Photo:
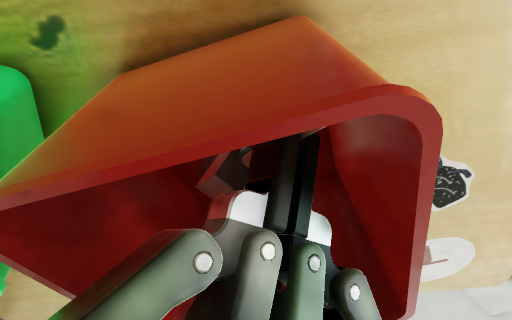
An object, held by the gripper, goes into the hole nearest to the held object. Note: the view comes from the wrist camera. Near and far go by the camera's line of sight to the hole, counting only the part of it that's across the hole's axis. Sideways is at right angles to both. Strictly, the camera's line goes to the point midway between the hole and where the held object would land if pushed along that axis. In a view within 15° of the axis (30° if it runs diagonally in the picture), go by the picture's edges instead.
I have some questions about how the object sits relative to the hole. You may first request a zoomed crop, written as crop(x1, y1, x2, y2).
crop(190, 120, 290, 220)
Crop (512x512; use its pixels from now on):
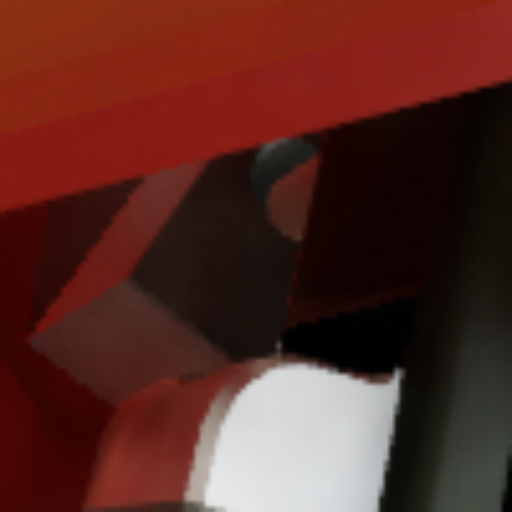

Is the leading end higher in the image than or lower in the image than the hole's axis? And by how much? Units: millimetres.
Lower, 2.5 mm

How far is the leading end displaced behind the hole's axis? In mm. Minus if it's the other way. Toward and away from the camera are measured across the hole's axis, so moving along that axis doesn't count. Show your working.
Leading end at (288, 213), hole at (291, 179)
Gap along the axis ≈ 2.2 mm
Pushed straight in, it lands at (278, 218)
Its miss has a component of 31.3 px toward the viewer
Scale that way ≈ 9.95 px/mm
Offset = 31.3 / 9.95 = 3.1 mm
Final answer: -3.1

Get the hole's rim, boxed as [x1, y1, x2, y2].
[251, 137, 331, 221]

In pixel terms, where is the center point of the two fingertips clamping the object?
(496, 71)

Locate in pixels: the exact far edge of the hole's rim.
(324, 160)

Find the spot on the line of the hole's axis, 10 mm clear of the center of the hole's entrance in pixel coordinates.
(338, 150)

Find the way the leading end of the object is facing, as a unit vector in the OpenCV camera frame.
[-0.55, 0.31, 0.77]

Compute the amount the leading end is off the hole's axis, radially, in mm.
4.0 mm
